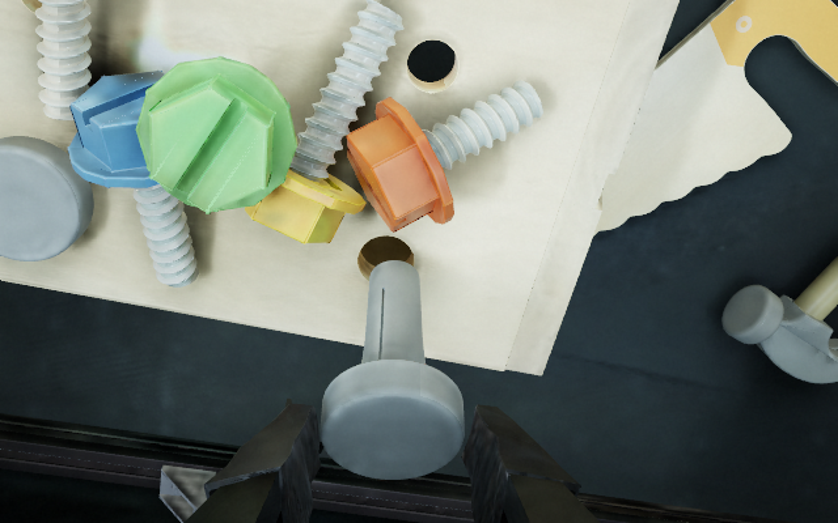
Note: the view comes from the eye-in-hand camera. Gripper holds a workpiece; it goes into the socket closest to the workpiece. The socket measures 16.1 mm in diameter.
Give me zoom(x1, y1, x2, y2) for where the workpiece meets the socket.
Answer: zoom(280, 170, 510, 400)
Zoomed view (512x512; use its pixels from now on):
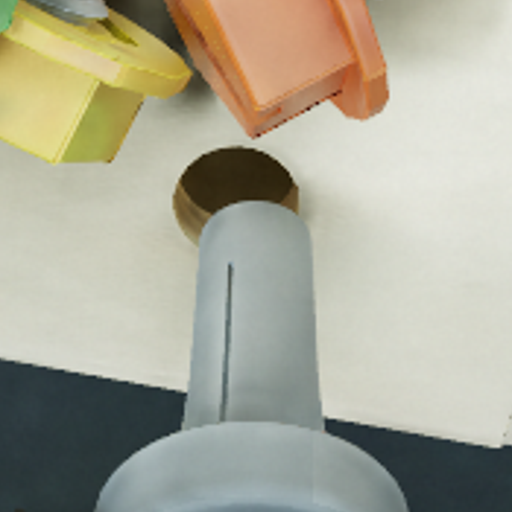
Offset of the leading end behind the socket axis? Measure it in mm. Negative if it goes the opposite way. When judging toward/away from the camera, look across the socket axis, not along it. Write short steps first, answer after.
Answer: Leading end at [255, 241], socket at [236, 203]
Gap along the axis ≈ 7.7 mm
Pushed straight in, it lands at [255, 214]
Its miss has a component of 10.9 px away from the viewer
Scale that way ≈ 6.92 px/mm
Offset = 10.9 / 6.92 = 1.6 mm
So: +1.6
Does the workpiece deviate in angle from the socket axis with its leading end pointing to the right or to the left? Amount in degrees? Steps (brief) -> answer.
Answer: Leading end at [255, 241]
30 mm back along its center line: [253, 418]
If it were straight, that would be at [256, 367]
The difference has a component of 2.0 px to the left
At about 9.09 px/mm, that's 2.0 / 9.09 = 0.2 mm
Its rear end leans asin(0.2 / 30) = 0° that way
So: 0 degrees
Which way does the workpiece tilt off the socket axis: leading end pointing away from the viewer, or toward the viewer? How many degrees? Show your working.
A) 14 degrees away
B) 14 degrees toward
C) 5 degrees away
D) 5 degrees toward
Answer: If it were straight, the workpiece would be seen about 27° from end-on
It's seen about 41° from end-on
Its rear end leans 41 - 27 = 14° away from the viewer, so its leading end points toward the viewer
So: B
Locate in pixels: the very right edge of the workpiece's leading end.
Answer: [312, 242]
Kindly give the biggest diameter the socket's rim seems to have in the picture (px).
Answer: 126
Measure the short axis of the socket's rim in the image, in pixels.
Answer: 111
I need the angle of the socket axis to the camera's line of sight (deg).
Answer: 26
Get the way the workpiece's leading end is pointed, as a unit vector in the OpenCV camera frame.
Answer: [-0.02, -0.64, 0.77]
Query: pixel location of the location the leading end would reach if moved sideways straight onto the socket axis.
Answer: [235, 230]
